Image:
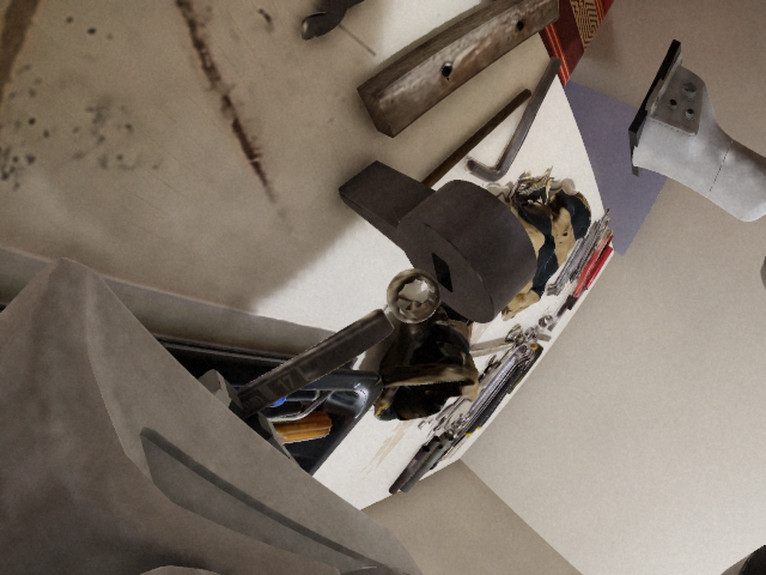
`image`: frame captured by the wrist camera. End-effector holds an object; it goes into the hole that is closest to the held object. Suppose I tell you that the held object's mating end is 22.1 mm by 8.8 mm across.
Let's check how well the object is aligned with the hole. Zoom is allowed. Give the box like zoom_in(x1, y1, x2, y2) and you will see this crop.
zoom_in(190, 220, 480, 510)
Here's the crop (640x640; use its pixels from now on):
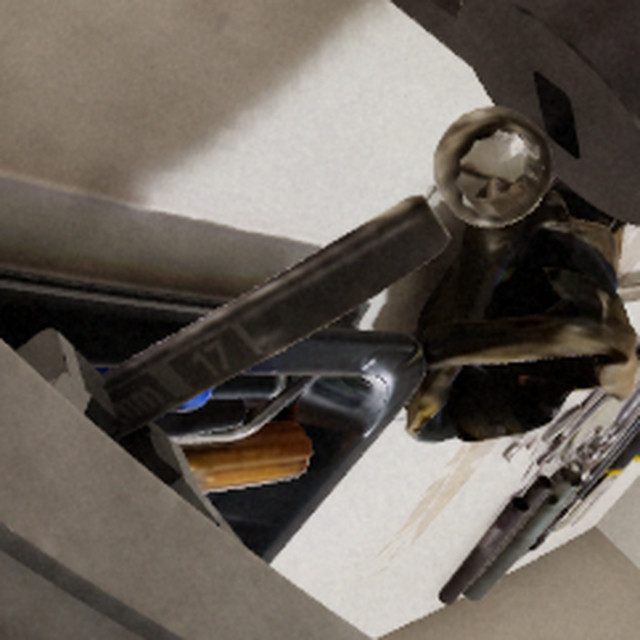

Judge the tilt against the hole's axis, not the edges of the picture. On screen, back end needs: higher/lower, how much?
Lower, 10°

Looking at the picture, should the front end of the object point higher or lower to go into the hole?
higher

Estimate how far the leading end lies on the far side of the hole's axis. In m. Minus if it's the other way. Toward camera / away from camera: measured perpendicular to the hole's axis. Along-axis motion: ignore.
-0.0055

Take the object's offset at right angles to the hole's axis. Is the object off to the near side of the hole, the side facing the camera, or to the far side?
near

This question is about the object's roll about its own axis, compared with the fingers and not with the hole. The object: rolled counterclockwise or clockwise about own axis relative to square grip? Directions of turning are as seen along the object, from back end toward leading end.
counterclockwise

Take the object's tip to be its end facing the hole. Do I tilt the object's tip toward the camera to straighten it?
No.

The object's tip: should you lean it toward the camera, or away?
away

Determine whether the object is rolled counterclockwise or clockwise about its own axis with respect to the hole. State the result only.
counterclockwise

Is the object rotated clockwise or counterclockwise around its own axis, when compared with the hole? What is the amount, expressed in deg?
30° counterclockwise

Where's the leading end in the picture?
[542, 135]

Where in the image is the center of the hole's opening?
[557, 117]

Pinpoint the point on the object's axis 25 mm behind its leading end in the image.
[428, 205]

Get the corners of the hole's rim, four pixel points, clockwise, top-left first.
[530, 66], [570, 95], [581, 163], [546, 135]

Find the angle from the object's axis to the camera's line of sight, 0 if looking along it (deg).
81

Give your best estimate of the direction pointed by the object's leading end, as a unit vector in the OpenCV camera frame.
[0.85, -0.52, 0.04]

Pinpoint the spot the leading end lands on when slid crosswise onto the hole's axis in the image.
[533, 138]

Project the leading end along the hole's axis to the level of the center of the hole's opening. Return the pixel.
[567, 113]
